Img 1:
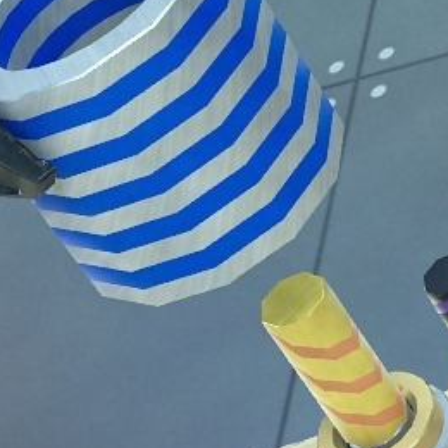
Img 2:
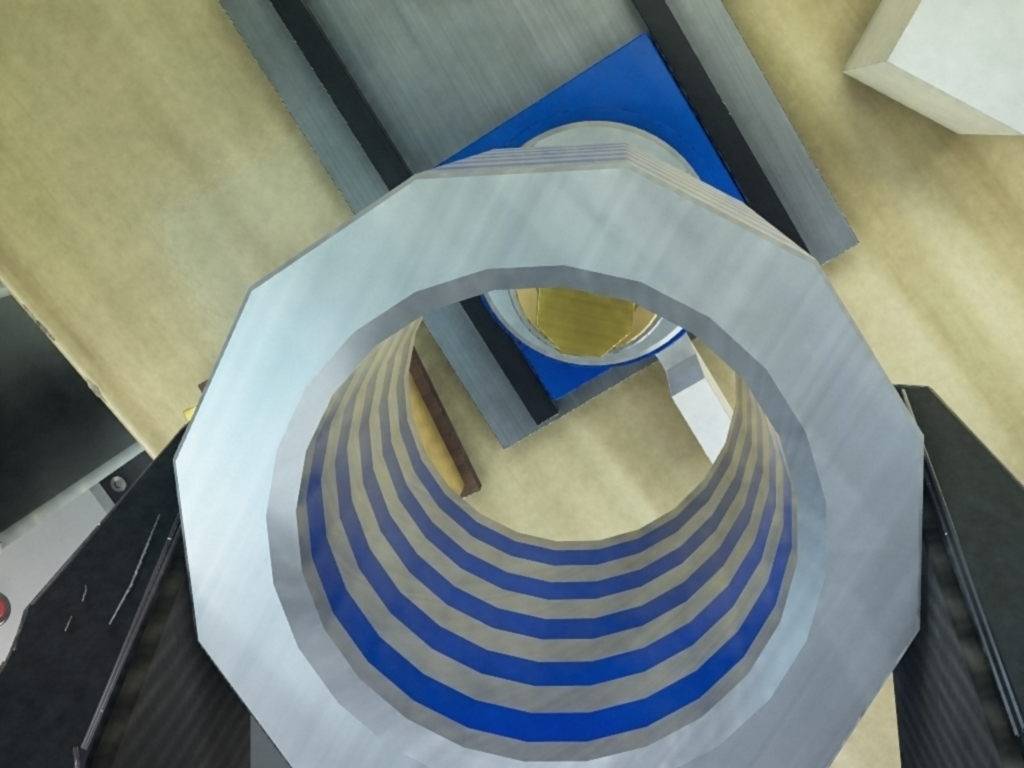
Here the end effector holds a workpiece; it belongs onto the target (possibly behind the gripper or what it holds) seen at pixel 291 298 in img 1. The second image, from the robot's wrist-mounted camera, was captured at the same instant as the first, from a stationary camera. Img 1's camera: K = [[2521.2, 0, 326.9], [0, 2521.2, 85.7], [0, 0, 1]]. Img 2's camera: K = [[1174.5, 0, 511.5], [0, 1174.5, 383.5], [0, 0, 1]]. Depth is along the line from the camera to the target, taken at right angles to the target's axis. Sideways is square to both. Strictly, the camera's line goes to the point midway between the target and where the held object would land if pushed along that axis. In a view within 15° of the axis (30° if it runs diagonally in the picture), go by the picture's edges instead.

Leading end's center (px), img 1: [211, 194]
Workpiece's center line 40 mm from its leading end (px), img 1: [84, 9]
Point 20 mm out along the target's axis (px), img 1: [233, 215]
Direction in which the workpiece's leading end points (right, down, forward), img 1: [0.45, 0.71, 0.54]
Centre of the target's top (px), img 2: [585, 309]
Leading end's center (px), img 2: [571, 383]
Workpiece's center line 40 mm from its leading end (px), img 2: [545, 522]
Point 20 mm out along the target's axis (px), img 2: [581, 340]
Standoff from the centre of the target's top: 23.0 mm
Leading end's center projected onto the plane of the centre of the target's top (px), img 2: [577, 341]
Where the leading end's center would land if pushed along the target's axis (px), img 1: [278, 290]
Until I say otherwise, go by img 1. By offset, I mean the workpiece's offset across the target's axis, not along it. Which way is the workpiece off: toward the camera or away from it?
Away from the camera, 3.8 mm.
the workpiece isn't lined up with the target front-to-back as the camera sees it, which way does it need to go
forward, toward the camera
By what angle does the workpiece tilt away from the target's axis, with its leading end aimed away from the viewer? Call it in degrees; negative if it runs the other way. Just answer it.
-1
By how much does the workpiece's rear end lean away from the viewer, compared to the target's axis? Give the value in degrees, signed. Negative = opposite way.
1
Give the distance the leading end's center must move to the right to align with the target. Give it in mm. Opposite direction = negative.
1.0
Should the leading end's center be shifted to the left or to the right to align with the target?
Right
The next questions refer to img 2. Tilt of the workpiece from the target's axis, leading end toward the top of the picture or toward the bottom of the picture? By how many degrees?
Up, 1°
